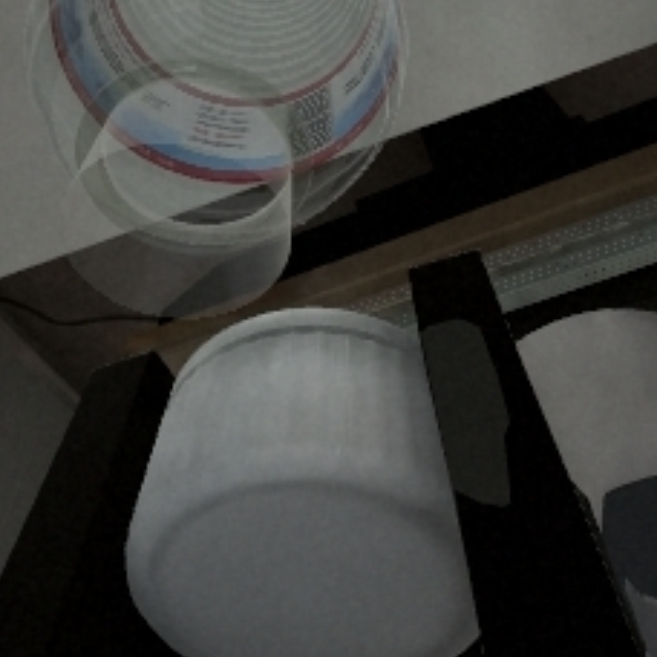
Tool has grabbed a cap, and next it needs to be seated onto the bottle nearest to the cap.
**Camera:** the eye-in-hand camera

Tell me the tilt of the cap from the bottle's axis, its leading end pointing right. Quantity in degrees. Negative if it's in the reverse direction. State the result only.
4

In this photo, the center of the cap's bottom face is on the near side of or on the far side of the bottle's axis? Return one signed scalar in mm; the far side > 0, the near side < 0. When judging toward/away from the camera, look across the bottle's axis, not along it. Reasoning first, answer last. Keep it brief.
Leading end at (318, 430), bottle at (195, 169)
Gap along the axis ≈ 29.3 mm
Pushed straight on, it lands at (311, 228)
Its miss has a component of 48.9 px to the far side
Scale that way ≈ 6.07 px/mm
Offset = 48.9 / 6.07 = 8.1 mm
Final answer: 8.1

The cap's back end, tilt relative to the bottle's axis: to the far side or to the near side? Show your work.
Leading end at (318, 430)
10 mm back along its center line: (315, 535)
If it were straight, that would be at (322, 548)
The difference has a component of 10.2 px to the near side
At about 6.48 px/mm, that's 10.2 / 6.48 = 1.6 mm
Its back end leans asin(1.6 / 10) = 9° that way, so its leading end points to the far side
Final answer: near side

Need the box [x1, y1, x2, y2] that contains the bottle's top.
[75, 61, 313, 256]

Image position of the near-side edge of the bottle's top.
(198, 61)

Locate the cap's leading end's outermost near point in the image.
(340, 308)

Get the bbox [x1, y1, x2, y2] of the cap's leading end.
[168, 307, 469, 531]

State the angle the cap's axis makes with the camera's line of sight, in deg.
48 degrees

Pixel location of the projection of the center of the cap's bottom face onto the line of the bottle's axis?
(145, 365)

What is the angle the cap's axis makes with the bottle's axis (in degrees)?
10 degrees
